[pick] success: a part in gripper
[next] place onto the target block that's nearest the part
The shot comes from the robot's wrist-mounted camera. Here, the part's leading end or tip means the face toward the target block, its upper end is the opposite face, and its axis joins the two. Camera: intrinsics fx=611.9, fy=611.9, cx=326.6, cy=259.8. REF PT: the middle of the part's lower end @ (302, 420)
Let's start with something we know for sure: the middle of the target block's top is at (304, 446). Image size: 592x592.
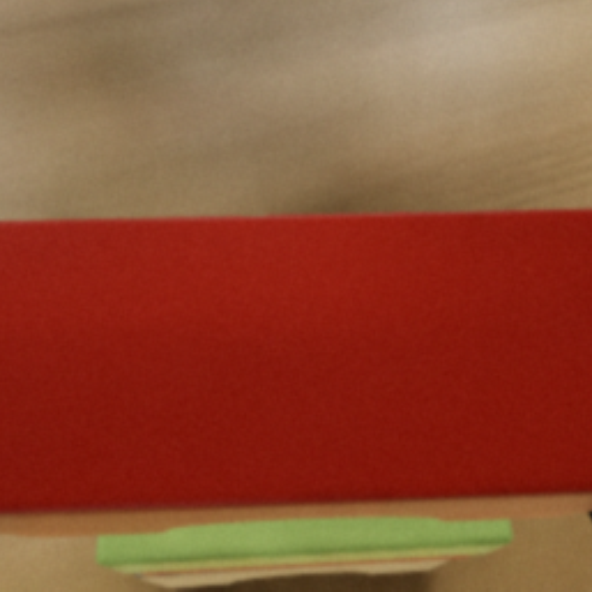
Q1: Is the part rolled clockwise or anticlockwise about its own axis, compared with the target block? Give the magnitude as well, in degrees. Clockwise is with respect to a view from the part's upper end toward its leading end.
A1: clockwise, 1°

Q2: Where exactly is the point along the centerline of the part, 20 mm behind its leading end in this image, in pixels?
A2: (299, 376)

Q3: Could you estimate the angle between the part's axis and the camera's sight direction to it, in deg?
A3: 12°

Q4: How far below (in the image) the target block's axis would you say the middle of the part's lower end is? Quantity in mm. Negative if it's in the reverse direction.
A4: 2.2

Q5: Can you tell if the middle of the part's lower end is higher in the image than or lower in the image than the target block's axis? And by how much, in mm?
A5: lower, 2.2 mm

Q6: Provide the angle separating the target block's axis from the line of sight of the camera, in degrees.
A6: 14°

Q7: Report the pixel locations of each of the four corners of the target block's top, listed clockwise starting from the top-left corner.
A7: (117, 360), (480, 347), (518, 545), (89, 567)

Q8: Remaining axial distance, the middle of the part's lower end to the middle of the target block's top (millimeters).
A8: Unclear from nearly end-on: roughly 14 to 25 mm. A side view would settle it.

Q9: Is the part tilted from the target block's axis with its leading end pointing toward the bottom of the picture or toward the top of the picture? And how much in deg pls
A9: up, 5°

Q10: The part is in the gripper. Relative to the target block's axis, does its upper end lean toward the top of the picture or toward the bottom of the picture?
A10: down

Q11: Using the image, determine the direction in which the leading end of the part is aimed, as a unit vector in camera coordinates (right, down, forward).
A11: [-0.02, 0.44, 0.90]

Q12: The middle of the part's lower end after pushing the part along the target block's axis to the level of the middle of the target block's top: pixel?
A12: (303, 461)

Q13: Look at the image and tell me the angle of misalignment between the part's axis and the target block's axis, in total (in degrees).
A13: 5°
